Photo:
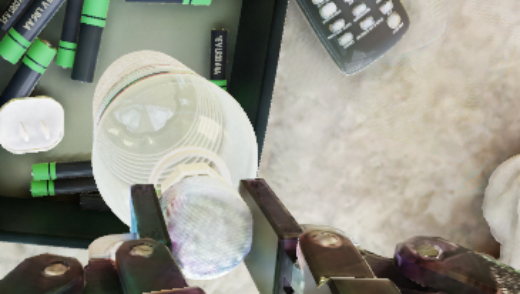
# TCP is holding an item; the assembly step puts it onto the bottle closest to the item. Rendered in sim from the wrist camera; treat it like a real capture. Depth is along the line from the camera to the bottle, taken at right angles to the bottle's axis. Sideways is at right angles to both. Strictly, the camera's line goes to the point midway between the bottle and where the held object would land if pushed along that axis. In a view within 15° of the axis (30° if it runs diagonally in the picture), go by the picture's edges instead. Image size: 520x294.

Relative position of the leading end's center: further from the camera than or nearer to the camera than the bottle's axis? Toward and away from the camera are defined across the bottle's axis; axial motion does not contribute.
Nearer
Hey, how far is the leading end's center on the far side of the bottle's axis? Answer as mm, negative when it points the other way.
-2.2
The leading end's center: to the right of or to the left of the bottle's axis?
Left
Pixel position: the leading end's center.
(198, 221)
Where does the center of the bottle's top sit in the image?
(196, 201)
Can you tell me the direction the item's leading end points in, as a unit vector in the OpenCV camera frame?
[-0.06, -0.33, 0.94]
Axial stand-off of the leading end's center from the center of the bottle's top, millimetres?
20.0 mm
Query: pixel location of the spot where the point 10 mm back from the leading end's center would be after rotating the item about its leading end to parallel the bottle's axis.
(205, 235)
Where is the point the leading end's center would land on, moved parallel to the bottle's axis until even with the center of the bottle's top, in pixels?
(187, 198)
